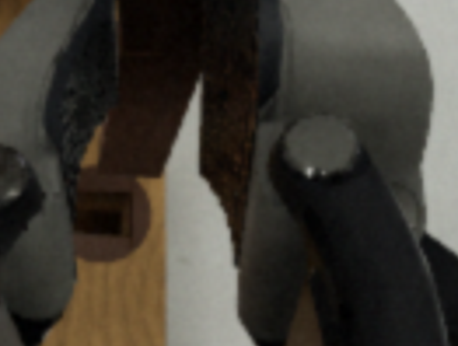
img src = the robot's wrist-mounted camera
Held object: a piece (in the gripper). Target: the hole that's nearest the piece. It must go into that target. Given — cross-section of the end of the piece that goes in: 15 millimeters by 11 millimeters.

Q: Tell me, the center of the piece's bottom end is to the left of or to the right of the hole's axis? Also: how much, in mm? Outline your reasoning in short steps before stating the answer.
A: Lower end at [128, 160], hole at [101, 213]
Gap along the axis ≈ 32.3 mm
Pushed straight in, it lands at [118, 190]
Its miss has a component of 17.1 px to the right
Scale that way ≈ 3.62 px/mm
Offset = 17.1 / 3.62 = 4.7 mm
=> right, 4.7 mm

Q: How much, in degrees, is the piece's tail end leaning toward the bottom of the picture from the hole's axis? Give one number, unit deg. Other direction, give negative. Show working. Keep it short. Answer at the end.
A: Lower end at [128, 160]
50 mm back along its center line: [153, 68]
If it were straight, that would be at [153, 88]
The difference has a component of 20.9 px toward the top of the picture
At about 5.02 px/mm, that's 20.9 / 5.02 = 4.2 mm
Its tail end leans asin(4.2 / 50) = 5° that way, so its lower end points toward the bottom of the picture
=> -5

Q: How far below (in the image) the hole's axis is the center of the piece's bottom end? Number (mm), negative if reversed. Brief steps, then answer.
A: Lower end at [128, 160], hole at [101, 213]
Gap along the axis ≈ 32.3 mm
Pushed straight in, it lands at [118, 190]
Its miss has a component of 23.0 px toward the top of the picture
Scale that way ≈ 3.51 px/mm
Offset = 23.0 / 3.51 = 6.6 mm
=> -6.6

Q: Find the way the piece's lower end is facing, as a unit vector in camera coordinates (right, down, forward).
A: [-0.09, 0.52, 0.85]
